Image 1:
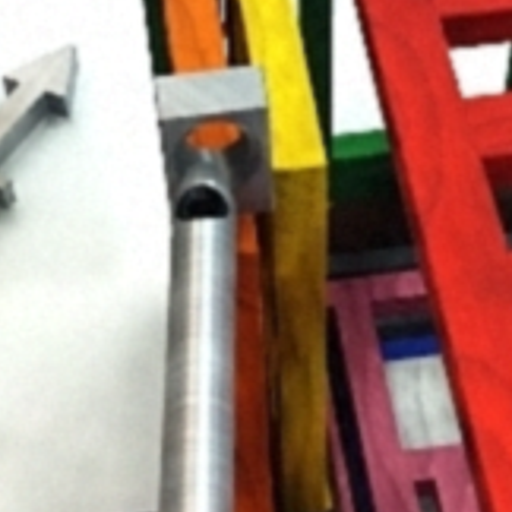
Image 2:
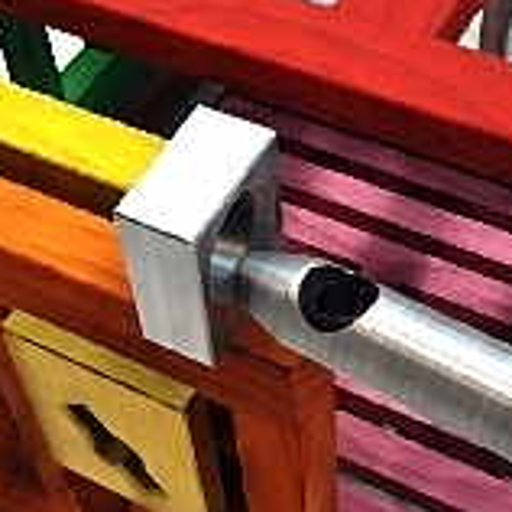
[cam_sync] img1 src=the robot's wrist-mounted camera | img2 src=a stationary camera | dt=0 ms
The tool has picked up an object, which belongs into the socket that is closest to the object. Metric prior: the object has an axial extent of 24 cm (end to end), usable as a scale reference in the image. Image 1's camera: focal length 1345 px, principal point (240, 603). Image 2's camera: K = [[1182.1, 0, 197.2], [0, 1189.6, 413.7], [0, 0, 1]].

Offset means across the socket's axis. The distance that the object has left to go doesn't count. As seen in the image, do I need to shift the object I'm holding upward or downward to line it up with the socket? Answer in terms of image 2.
upward
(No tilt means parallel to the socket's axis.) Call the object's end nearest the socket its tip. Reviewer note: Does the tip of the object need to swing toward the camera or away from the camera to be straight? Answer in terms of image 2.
The tip needs to swing 6° toward the camera.
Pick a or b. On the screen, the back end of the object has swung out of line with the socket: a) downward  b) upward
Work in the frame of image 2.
a
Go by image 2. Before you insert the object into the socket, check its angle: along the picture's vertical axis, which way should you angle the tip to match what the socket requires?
Down
